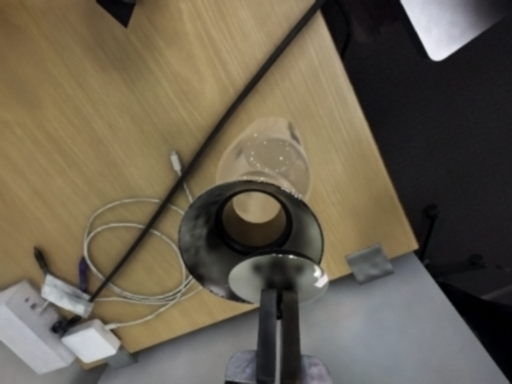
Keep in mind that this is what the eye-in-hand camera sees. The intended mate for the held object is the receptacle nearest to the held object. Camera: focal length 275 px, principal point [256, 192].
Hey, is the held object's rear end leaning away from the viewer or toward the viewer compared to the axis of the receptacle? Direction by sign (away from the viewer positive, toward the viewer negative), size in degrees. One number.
19.2
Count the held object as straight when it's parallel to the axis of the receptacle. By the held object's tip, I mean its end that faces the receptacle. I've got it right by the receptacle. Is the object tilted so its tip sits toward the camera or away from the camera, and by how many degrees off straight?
Tip toward the camera, 19.2°
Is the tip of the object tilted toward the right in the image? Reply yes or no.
no
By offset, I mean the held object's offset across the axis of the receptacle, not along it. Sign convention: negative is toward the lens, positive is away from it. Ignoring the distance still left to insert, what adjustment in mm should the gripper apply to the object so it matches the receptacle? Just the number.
-6.0
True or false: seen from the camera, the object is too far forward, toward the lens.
False
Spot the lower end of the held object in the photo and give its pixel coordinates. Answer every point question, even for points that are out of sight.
[277, 271]
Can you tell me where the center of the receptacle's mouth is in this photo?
[250, 248]
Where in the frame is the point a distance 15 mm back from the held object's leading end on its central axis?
[278, 298]
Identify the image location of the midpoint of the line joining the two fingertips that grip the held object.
[278, 300]
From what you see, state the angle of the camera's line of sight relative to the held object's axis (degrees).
58.3°
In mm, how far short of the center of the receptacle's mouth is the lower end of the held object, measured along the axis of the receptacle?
10.3 mm
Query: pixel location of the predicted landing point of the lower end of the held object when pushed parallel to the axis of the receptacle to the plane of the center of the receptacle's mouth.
[278, 259]
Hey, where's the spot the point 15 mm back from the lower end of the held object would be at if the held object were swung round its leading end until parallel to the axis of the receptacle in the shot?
[277, 292]
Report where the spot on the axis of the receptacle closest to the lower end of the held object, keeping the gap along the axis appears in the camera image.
[248, 259]
